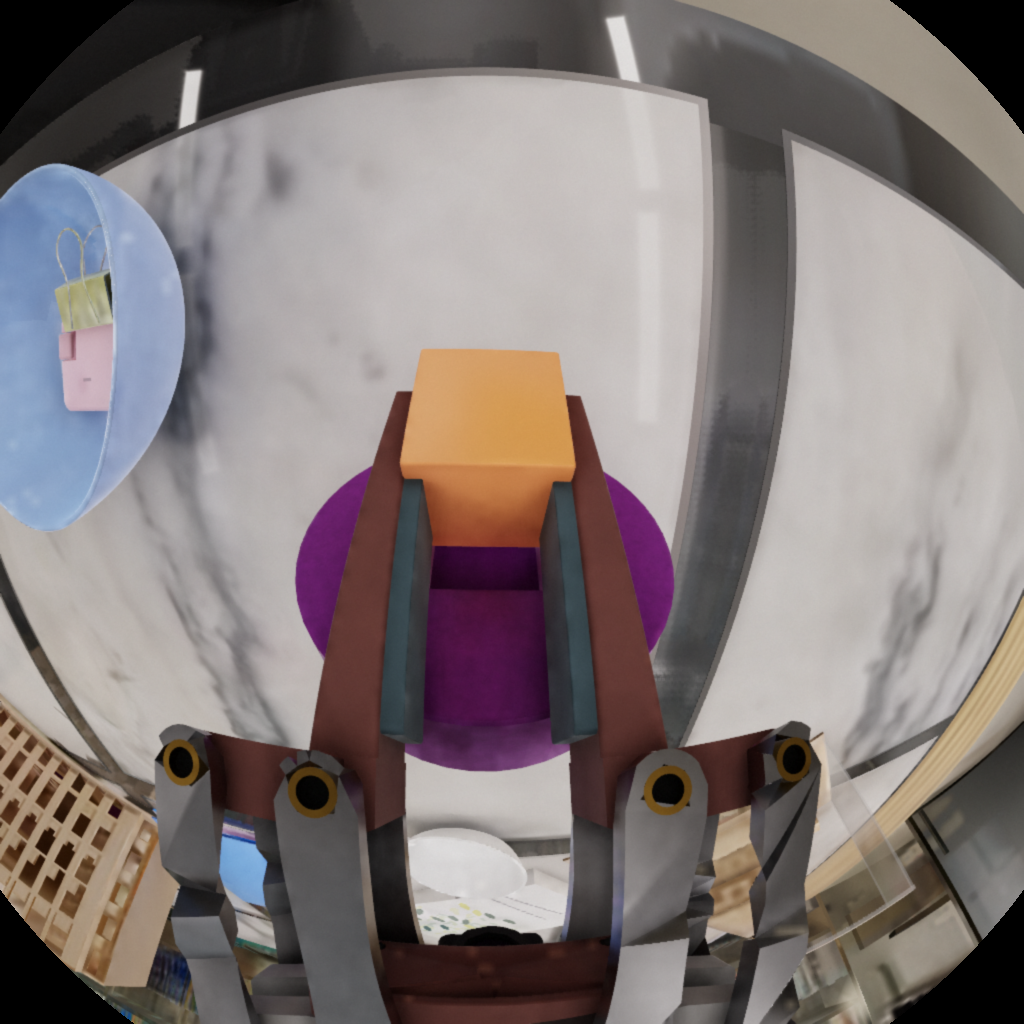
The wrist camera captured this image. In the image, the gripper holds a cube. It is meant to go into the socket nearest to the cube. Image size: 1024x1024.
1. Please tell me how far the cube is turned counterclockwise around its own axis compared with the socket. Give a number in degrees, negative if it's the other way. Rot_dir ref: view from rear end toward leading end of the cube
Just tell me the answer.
0

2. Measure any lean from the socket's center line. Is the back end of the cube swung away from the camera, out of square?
No

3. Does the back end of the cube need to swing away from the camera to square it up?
Yes

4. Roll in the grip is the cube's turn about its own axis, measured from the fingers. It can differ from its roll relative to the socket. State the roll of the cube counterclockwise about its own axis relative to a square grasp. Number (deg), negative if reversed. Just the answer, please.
0
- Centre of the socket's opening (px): [485, 539]
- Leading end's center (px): [486, 488]
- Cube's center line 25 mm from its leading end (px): [488, 407]
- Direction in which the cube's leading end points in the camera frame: [-0.06, 0.54, 0.84]
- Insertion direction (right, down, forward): [-0.05, 0.75, 0.66]
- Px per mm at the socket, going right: 4.1
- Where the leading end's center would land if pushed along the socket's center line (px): [485, 539]
